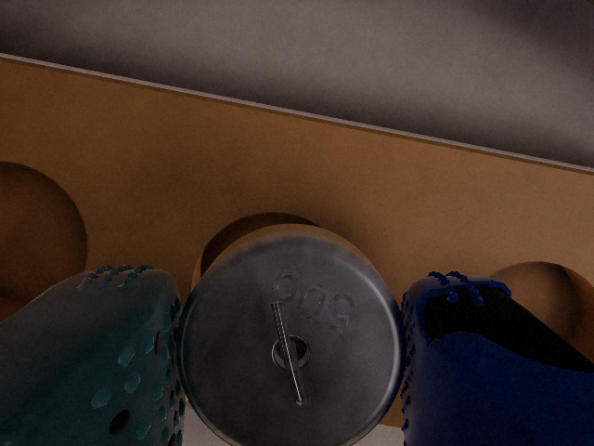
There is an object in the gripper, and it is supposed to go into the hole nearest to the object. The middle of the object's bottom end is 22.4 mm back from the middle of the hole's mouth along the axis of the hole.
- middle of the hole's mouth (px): (273, 292)
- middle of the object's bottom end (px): (291, 320)
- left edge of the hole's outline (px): (191, 291)
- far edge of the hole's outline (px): (272, 369)
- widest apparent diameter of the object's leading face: 195 px
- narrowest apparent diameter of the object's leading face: 191 px
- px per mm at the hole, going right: 6.3
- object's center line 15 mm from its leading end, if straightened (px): (293, 365)
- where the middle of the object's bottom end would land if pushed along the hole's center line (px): (290, 274)

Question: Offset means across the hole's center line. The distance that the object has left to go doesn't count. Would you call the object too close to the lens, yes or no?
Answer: Yes

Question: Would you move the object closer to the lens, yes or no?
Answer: No

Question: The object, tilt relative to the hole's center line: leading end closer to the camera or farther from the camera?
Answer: farther

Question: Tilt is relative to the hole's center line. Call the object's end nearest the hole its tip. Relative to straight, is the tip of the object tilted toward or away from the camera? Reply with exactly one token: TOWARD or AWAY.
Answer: AWAY

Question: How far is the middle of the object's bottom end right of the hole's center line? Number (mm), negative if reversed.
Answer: 2.7
